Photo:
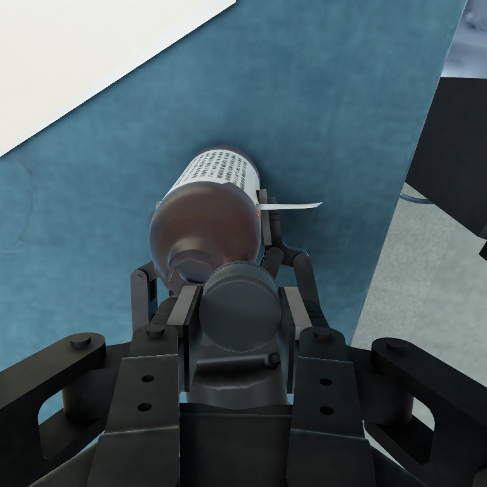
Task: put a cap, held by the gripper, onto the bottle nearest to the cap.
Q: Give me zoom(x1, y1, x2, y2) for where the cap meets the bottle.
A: zoom(120, 120, 400, 400)
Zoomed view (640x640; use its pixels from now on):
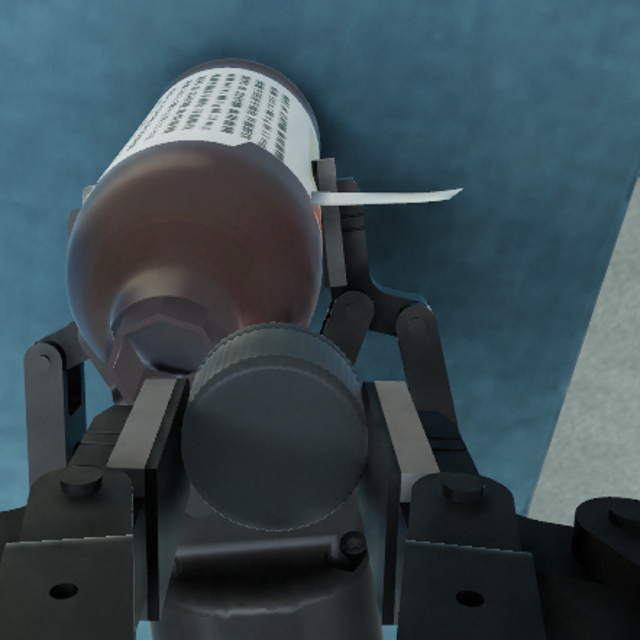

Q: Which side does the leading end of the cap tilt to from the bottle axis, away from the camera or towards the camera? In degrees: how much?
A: 9° away

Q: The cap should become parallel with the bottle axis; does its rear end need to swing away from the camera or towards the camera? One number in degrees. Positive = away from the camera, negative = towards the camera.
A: 9

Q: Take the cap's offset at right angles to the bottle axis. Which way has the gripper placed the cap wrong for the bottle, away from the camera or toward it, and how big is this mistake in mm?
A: Toward the camera, 12.6 mm.

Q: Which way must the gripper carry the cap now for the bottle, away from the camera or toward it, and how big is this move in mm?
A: Away from the camera, 12.6 mm.
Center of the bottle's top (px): (165,367)
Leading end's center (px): (276,403)
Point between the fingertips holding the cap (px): (274,450)
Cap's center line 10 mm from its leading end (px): (275,426)
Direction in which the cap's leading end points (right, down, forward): [0.01, -0.24, 0.97]
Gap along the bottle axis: 28.0 mm
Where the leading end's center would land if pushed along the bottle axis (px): (281,332)
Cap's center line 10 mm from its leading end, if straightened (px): (274,434)
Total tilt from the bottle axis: 9°
